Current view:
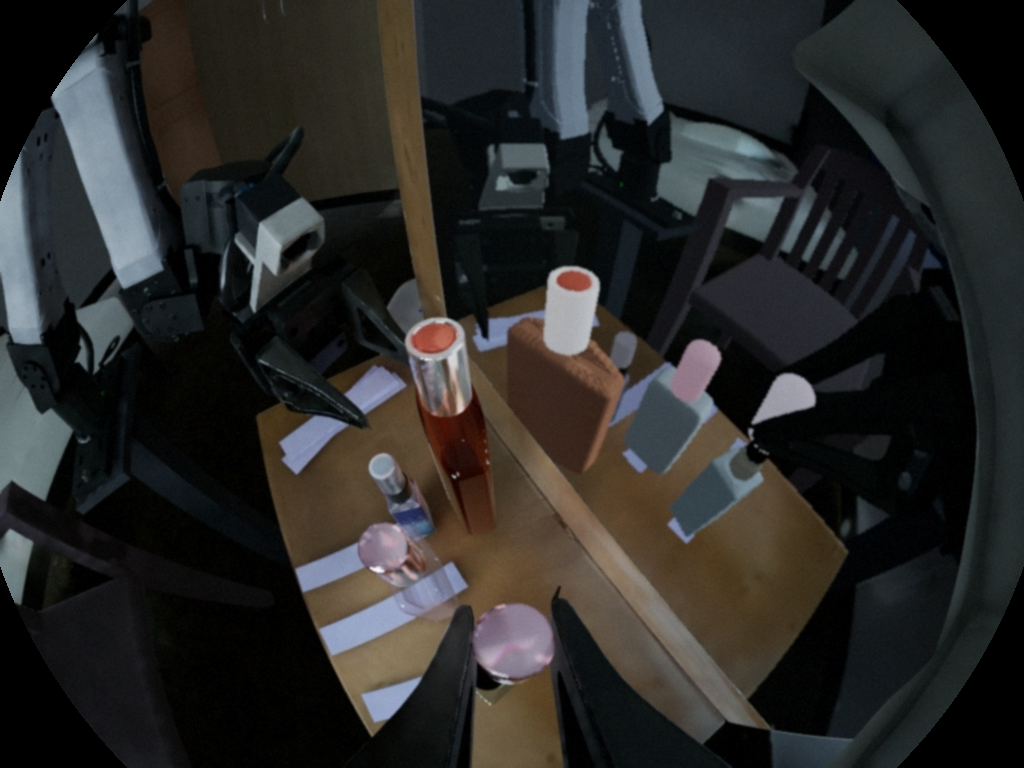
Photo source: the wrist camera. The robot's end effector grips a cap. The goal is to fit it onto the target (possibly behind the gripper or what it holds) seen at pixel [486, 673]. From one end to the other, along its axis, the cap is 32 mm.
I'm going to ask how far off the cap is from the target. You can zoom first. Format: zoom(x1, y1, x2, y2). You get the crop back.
zoom(420, 570, 580, 730)
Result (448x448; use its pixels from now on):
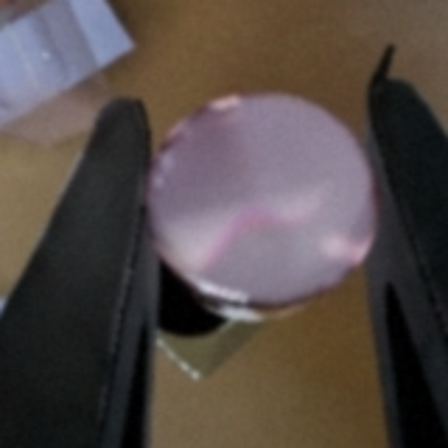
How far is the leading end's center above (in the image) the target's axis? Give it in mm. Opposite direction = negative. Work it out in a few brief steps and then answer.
Leading end at (255, 236), target at (186, 290)
Gap along the axis ≈ 13.7 mm
Pushed straight on, it lands at (255, 231)
Its miss has a component of 60.5 px toward the top of the picture
Scale that way ≈ 7.89 px/mm
Offset = 60.5 / 7.89 = 7.7 mm
Final answer: 7.7
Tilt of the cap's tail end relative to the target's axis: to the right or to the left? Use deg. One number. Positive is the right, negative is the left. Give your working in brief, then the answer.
Leading end at (255, 236)
30 mm back along its center line: (262, 197)
If it were straight, that would be at (258, 253)
The difference has a component of 4.1 px to the right
At about 12.88 px/mm, that's 4.1 / 12.88 = 0.3 mm
Its tail end leans asin(0.3 / 30) = 1° that way, so its leading end points to the left
Final answer: 1
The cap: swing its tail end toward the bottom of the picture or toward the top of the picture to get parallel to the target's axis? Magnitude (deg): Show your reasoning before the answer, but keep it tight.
Leading end at (255, 236)
30 mm back along its center line: (262, 197)
If it were straight, that would be at (258, 253)
The difference has a component of 55.4 px toward the top of the picture
At about 11.81 px/mm, that's 55.4 / 11.81 = 4.7 mm
Its tail end leans asin(4.7 / 30) = 9° that way, so its leading end points toward the bottom of the picture
Final answer: Down, 9°
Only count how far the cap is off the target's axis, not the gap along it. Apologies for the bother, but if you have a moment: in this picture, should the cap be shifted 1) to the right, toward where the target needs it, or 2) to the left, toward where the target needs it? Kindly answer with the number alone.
2
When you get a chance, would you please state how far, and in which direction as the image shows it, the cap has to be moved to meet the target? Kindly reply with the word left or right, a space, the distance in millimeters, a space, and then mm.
left 7.9 mm
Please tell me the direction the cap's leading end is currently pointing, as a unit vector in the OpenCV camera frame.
[-0.02, 0.74, 0.67]
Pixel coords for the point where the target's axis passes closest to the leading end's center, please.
(179, 302)
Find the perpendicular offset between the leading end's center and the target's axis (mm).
11.0 mm
